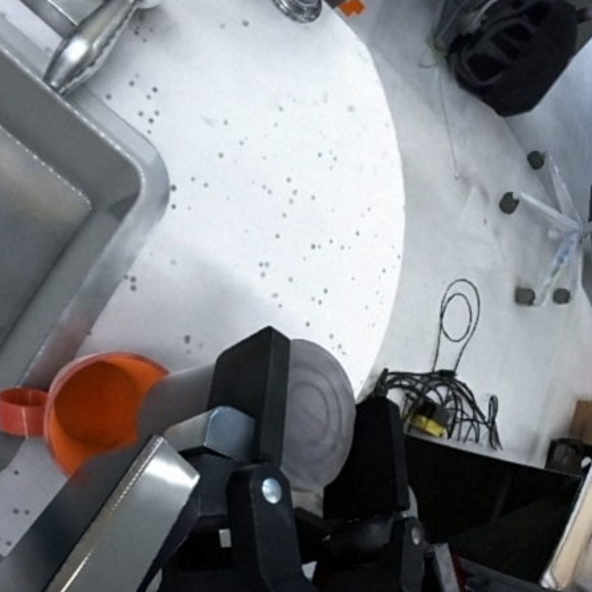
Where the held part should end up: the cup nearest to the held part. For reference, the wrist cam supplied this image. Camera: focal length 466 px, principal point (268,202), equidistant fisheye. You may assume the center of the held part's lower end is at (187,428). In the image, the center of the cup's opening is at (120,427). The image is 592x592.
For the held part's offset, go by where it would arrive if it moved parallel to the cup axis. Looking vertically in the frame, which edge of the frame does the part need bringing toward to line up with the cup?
The bottom edge

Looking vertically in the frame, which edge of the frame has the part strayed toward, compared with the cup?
The top edge

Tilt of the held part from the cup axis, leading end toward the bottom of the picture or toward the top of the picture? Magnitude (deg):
down, 16°

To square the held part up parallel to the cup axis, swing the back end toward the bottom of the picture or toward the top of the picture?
down

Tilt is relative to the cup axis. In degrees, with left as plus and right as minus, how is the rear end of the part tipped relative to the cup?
-10°
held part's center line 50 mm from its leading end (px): (282,419)
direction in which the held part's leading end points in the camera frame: [-0.67, 0.41, 0.62]
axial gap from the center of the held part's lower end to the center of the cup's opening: 0.014 m
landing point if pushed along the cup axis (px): (173,419)
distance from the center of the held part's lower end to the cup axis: 0.022 m
